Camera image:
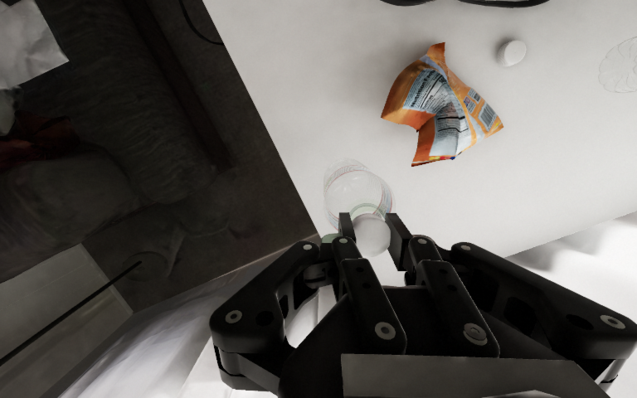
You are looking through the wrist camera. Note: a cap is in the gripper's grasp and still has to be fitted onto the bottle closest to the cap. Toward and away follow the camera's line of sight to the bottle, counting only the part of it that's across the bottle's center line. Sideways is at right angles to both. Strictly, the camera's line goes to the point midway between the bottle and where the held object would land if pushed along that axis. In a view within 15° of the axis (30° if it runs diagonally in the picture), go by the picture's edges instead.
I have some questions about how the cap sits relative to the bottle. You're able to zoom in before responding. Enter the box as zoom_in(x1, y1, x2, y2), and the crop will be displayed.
zoom_in(310, 150, 410, 250)
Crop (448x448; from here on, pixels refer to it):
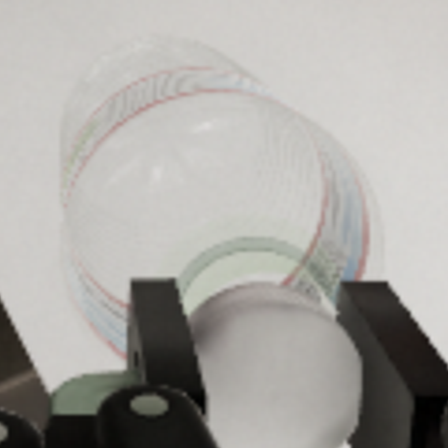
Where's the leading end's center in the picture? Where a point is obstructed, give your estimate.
(258, 369)
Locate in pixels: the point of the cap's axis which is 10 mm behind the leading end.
(271, 391)
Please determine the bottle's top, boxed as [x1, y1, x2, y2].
[166, 238, 339, 399]
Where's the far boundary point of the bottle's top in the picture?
(284, 392)
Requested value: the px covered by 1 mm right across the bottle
6.2
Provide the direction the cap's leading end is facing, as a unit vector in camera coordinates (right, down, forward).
[0.01, -0.18, 0.98]
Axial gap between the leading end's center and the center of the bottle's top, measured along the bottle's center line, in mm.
14 mm
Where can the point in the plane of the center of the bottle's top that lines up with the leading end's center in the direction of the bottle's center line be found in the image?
(243, 335)
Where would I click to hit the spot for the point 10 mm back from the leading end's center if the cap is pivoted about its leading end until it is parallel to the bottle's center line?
(270, 397)
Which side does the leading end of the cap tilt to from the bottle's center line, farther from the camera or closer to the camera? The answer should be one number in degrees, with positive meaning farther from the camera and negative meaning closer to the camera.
4
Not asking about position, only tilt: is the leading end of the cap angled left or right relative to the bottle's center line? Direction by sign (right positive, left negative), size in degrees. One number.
-3
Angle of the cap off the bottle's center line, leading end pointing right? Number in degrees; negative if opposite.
-3
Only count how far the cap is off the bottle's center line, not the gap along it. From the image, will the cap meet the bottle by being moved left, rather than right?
No
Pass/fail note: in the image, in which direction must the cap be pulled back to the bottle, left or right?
Right
